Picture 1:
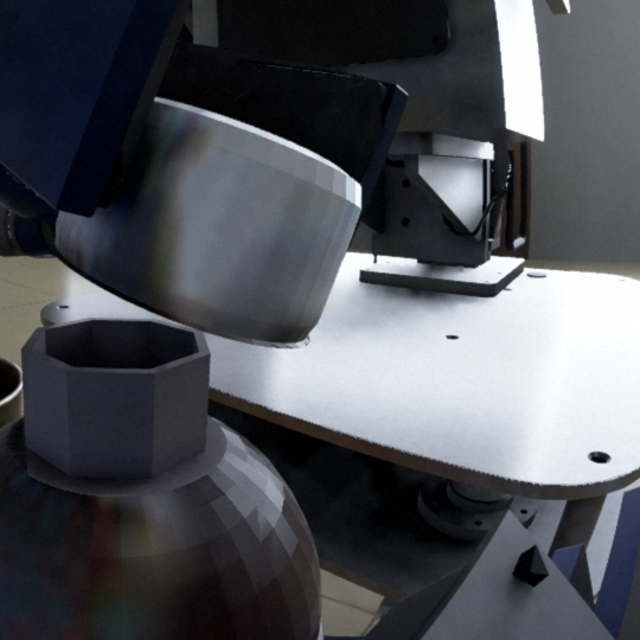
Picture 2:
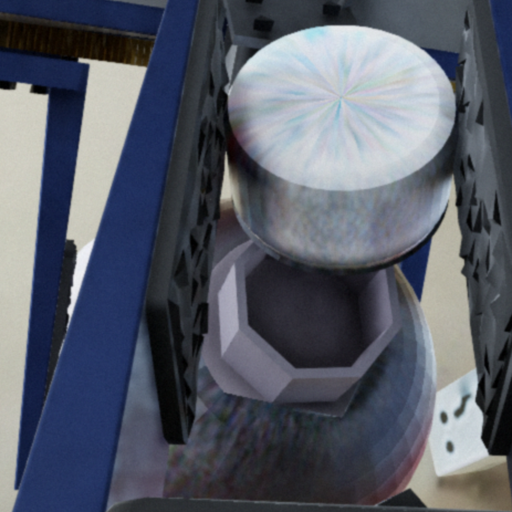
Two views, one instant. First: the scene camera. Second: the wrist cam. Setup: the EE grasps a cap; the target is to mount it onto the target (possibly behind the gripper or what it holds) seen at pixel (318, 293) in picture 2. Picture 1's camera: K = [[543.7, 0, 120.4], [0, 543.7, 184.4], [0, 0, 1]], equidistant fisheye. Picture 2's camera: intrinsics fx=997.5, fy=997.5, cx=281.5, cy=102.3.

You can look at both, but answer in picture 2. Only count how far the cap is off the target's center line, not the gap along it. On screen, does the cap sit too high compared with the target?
Yes
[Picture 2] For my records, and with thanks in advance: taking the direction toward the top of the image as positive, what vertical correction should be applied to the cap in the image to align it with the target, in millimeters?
-13.5 mm
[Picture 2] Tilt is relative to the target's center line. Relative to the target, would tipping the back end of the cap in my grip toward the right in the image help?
Yes
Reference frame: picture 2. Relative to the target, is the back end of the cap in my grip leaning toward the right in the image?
No
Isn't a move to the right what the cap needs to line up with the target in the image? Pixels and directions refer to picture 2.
No
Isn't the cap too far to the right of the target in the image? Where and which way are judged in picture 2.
Yes
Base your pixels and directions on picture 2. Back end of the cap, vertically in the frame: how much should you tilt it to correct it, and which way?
14°, down
